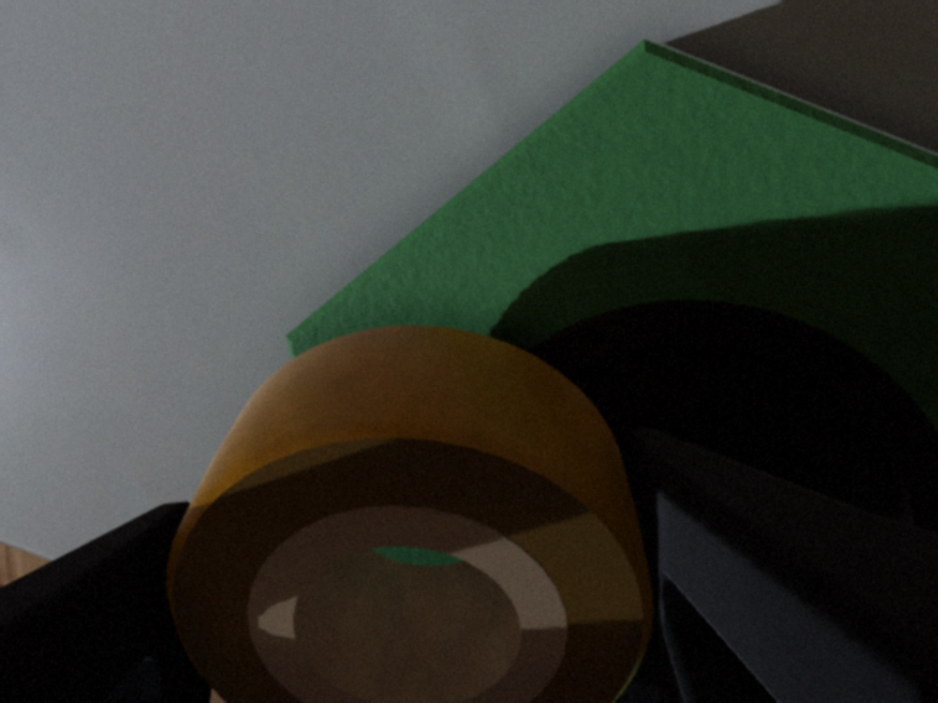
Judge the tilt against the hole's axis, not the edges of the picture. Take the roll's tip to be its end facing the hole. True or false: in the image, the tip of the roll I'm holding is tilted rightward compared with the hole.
False
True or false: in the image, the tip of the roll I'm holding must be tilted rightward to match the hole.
True
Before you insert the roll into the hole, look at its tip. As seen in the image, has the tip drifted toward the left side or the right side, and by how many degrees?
The left side, 16 degrees
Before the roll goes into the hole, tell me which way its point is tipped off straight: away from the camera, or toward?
Toward
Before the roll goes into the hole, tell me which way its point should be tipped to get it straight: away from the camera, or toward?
Away
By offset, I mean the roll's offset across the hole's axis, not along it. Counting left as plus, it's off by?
27.8 mm
